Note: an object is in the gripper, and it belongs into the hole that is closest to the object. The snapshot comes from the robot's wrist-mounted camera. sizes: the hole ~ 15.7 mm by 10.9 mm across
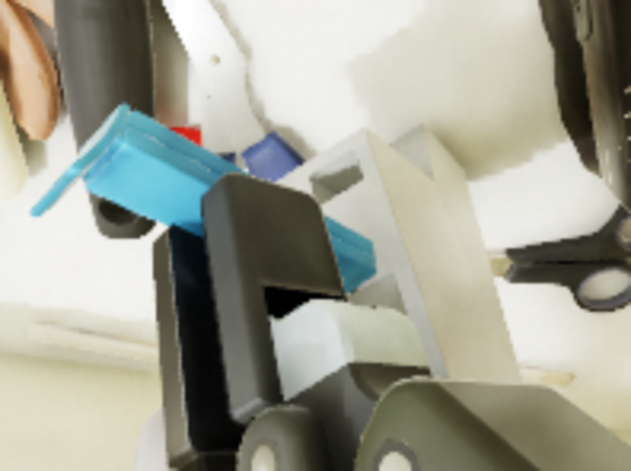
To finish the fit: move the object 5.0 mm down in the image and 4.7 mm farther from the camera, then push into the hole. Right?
Not yet. Tilt the object's rear end 15° closer to the camera, pivoting on its leading end. Then make that move, and slide it straight in.
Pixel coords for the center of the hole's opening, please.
(372, 307)
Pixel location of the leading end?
(354, 272)
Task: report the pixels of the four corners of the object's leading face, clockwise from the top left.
(330, 271), (374, 240), (379, 274), (333, 305)
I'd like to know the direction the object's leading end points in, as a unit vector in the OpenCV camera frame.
[0.73, 0.48, 0.49]
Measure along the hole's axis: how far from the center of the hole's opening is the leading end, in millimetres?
17.4 mm
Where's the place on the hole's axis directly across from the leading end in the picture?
(327, 288)
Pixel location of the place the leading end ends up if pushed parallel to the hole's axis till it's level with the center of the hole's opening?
(396, 293)
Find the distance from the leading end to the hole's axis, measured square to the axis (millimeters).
6.9 mm
